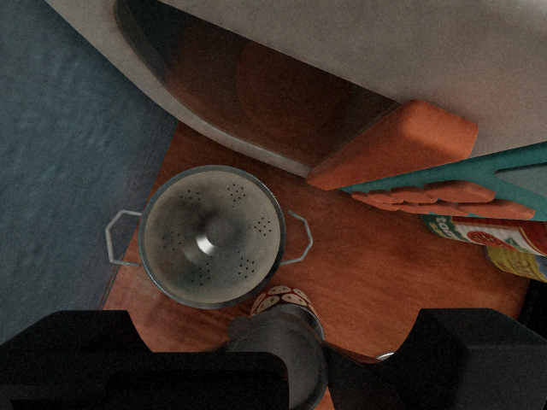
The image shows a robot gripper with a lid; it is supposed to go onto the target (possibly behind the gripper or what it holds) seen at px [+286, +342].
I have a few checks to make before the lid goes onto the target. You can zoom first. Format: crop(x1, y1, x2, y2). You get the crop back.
crop(180, 230, 360, 410)
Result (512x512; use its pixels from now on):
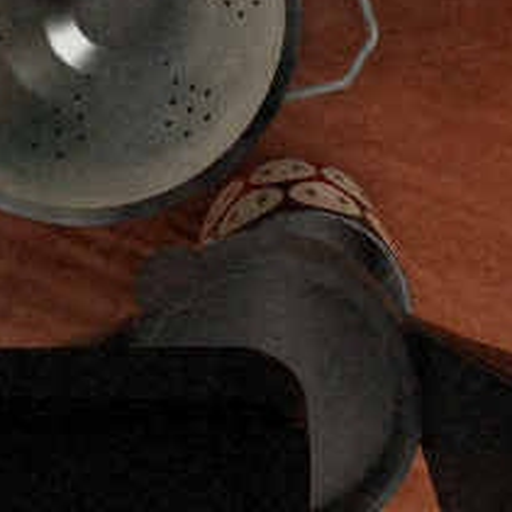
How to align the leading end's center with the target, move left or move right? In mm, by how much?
Right, 9.8 mm
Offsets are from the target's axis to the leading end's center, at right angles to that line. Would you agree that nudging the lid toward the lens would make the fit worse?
Yes
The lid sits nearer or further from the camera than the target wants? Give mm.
Nearer, 7.6 mm.
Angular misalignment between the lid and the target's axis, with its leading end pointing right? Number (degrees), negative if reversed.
4
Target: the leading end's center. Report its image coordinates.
x=269, y=369
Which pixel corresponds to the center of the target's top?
x=302, y=320
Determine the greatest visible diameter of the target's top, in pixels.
230 px
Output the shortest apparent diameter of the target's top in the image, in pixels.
217 px
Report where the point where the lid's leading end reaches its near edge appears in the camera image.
x=252, y=229
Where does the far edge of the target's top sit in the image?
x=315, y=431
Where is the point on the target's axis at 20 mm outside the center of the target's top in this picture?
x=313, y=385
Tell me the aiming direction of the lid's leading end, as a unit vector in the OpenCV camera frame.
[0.02, -0.02, 1.00]
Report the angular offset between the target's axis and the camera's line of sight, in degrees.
39°
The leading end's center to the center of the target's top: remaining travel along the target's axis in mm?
22.4 mm
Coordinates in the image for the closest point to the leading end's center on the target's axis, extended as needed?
x=314, y=394
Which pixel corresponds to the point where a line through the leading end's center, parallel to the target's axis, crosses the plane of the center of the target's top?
x=264, y=298
